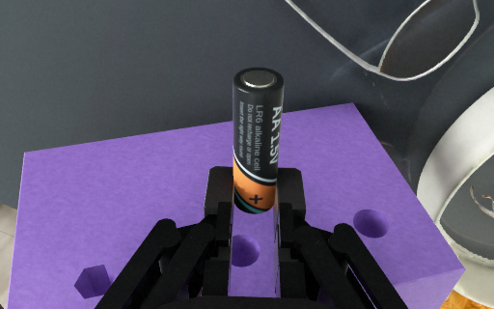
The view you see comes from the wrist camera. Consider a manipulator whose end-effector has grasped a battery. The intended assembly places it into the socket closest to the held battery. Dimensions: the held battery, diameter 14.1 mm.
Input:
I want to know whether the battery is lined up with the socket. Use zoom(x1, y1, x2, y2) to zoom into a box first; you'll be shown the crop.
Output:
zoom(60, 9, 360, 309)
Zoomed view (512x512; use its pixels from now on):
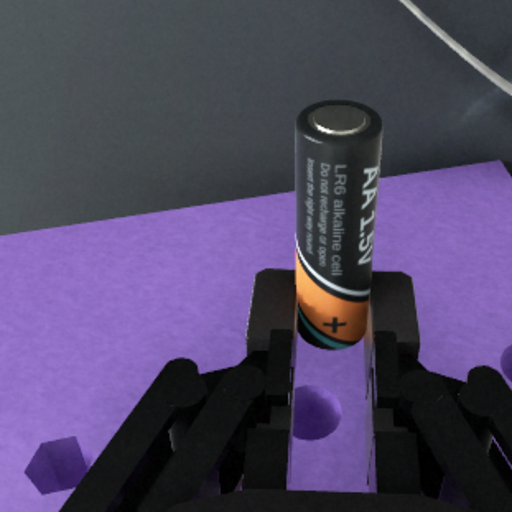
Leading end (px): (331, 330)
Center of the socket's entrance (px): (309, 412)
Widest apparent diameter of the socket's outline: 64 px
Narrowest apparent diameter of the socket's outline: 55 px
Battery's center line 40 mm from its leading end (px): (337, 161)
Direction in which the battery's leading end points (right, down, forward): [-0.02, 0.77, 0.64]
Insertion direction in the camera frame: [-0.02, 0.71, 0.70]
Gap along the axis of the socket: 33.7 mm
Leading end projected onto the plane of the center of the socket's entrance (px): (326, 424)

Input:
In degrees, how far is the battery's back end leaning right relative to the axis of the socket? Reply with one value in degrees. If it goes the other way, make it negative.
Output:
-1

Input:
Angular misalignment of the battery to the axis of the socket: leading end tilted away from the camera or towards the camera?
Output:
Towards

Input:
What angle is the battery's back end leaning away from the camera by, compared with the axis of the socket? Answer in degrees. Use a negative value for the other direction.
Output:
5

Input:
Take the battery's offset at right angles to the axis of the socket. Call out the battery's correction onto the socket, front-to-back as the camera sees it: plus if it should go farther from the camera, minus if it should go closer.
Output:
+3.0 mm

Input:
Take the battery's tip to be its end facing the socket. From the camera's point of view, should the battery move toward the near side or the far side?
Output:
Toward the far side.
